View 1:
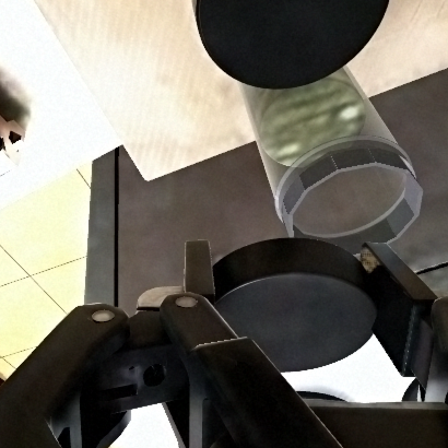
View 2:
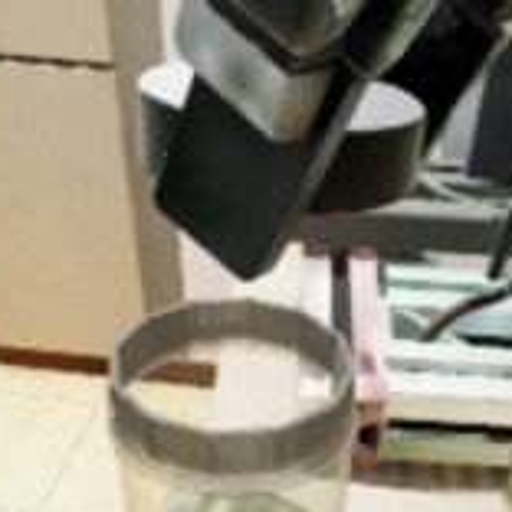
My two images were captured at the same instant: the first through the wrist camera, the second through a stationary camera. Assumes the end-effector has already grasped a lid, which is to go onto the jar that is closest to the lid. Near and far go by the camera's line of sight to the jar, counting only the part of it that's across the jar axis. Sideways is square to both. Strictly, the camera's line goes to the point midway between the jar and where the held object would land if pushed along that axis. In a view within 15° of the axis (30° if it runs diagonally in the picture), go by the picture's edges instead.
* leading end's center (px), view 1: (282, 293)
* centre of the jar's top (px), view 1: (354, 214)
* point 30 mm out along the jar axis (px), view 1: (388, 287)
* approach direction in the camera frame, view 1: [-0.05, -0.66, 0.75]
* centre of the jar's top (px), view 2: (233, 358)
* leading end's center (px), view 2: (279, 166)
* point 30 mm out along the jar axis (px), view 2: (230, 192)
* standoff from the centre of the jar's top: 2.34 cm
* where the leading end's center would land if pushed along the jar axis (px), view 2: (277, 282)
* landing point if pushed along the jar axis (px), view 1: (266, 237)
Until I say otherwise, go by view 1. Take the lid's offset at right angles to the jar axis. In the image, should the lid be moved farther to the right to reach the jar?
Yes
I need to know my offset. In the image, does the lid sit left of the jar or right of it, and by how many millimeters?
Left of it, 29.3 mm
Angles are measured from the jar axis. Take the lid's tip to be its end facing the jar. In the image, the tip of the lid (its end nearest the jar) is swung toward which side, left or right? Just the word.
right
